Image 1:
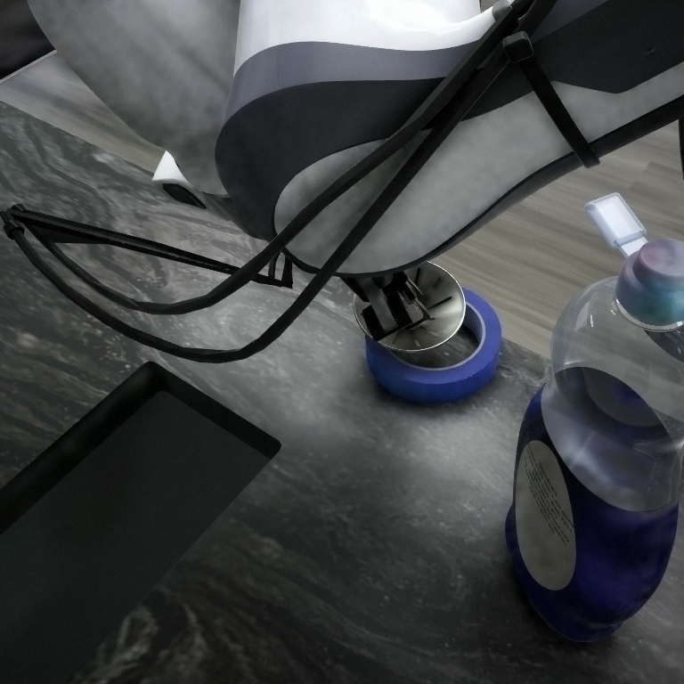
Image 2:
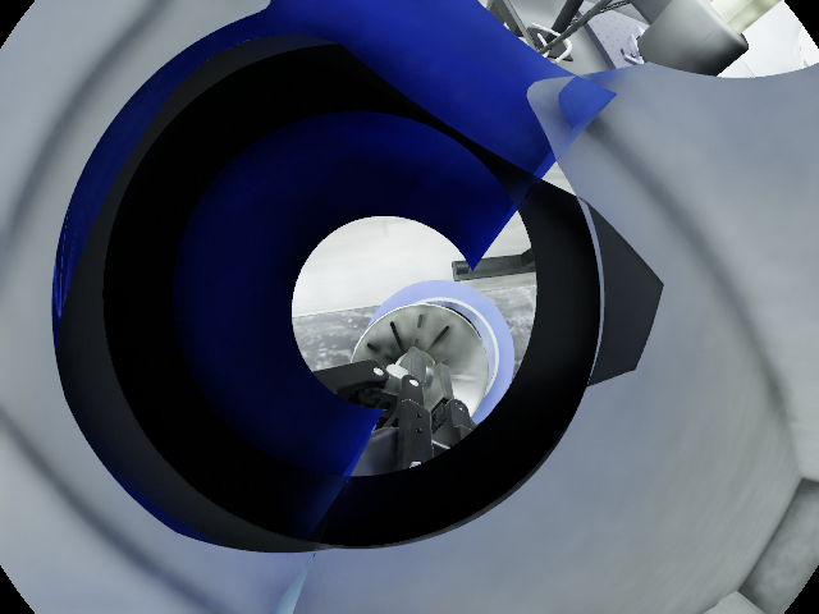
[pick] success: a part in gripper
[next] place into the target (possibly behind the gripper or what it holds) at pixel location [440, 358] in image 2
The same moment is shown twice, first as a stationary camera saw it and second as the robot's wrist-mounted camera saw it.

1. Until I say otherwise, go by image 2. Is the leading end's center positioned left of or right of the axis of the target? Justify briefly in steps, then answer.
Leading end at (415, 372), target at (440, 358)
Gap along the axis ≈ 9.5 mm
Pushed straight in, it lands at (413, 371)
Its miss has a component of 27.3 px left
Scale that way ≈ 1.51 px/mm
Offset = 27.3 / 1.51 = 18.1 mm
Answer: Left
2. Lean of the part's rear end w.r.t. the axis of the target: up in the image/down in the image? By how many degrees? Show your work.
Leading end at (415, 372)
10 mm back along its center line: (419, 375)
If it were straight, that would be at (417, 373)
The difference has a component of 1.4 px down in the image
At about 1.67 px/mm, that's 1.4 / 1.67 = 0.8 mm
Its rear end leans asin(0.8 / 10) = 5° that way, so its leading end points up in the image
Answer: Down, 5°
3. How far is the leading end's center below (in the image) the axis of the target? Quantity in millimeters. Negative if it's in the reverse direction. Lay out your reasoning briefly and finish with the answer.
Leading end at (415, 372), target at (440, 358)
Gap along the axis ≈ 9.5 mm
Pushed straight in, it lands at (413, 371)
Its miss has a component of 12.4 px down in the image
Scale that way ≈ 1.52 px/mm
Offset = 12.4 / 1.52 = 8.2 mm
Answer: 8.2
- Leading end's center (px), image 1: (408, 315)
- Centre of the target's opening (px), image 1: (432, 329)
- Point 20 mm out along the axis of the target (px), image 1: (433, 312)
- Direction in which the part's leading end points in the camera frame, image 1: [0.02, 0.52, 0.86]
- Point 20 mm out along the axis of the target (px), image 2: (447, 359)
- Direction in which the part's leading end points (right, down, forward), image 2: [-0.24, 0.03, 0.97]
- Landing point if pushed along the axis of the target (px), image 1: (408, 323)
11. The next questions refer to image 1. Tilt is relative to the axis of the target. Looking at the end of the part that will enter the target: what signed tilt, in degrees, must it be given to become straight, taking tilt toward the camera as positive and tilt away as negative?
10°
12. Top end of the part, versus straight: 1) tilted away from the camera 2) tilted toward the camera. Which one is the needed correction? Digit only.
1
